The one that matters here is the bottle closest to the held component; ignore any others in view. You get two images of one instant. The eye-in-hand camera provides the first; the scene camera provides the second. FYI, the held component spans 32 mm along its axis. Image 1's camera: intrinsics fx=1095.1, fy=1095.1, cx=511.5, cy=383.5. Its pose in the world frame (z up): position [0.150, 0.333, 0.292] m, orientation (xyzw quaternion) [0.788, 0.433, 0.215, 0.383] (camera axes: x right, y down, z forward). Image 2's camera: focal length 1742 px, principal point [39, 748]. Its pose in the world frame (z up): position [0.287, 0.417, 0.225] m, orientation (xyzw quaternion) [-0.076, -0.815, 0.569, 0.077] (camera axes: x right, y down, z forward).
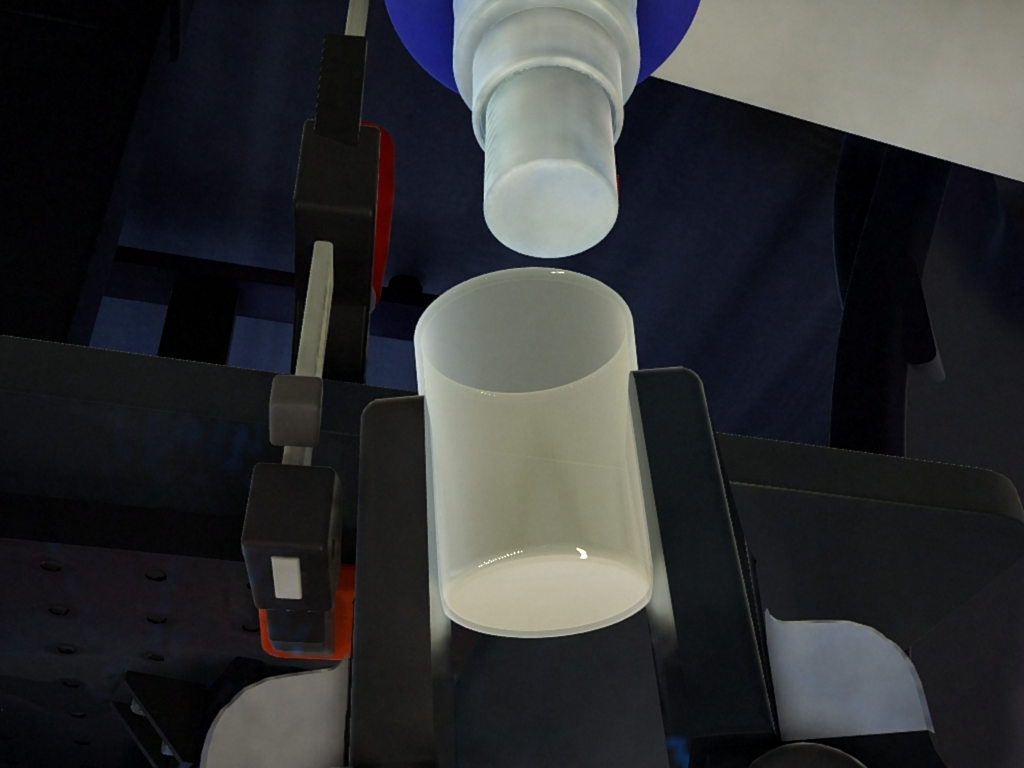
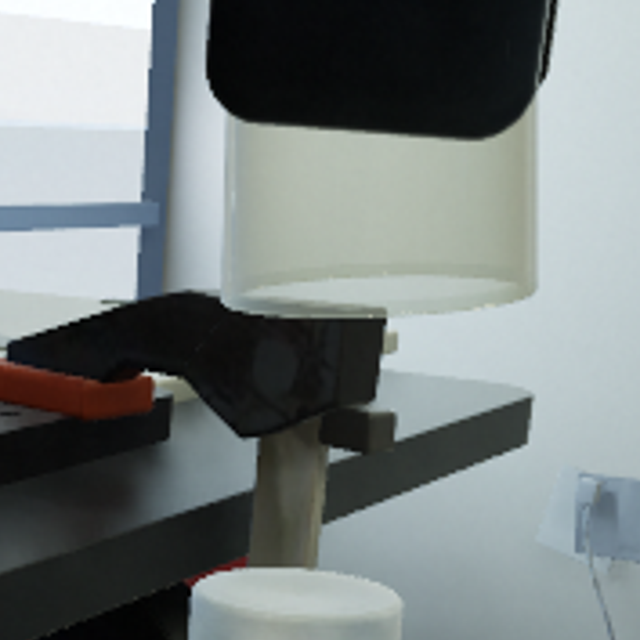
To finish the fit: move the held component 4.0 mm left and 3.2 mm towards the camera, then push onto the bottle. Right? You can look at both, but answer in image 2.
No. Tilt the held component's tail end 5° right and 3° away from the camera, pivoting on its leading end. Then make that move, and push it straight on.
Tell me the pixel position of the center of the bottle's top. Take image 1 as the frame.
[551, 213]
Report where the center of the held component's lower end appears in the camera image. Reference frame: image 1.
[523, 336]
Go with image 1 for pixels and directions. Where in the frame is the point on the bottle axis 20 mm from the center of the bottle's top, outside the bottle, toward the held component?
[556, 332]
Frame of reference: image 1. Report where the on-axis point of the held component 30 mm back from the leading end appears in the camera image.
[547, 586]
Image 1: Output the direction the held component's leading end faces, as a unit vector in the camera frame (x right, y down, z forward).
[-0.07, -0.83, 0.55]
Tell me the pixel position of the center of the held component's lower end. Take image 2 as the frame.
[376, 295]
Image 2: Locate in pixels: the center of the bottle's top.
[297, 589]
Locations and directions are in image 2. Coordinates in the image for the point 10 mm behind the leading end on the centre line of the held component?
[378, 162]
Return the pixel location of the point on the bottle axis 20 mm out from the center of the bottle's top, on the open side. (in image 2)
[320, 341]
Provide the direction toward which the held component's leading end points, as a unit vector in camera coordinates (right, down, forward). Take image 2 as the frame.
[0.06, 0.93, 0.37]
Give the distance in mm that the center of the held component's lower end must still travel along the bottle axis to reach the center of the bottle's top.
23.4 mm
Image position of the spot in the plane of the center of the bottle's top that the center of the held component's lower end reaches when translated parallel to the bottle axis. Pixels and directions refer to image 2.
[347, 584]
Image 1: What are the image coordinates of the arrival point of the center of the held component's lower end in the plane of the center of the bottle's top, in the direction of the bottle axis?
[521, 193]
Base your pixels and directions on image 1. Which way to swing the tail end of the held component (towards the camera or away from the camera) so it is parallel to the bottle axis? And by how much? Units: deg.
Towards, 5°
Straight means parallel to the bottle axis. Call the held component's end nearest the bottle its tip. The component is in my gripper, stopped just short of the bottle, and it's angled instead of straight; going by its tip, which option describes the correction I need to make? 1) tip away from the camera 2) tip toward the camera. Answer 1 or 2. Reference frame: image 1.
1
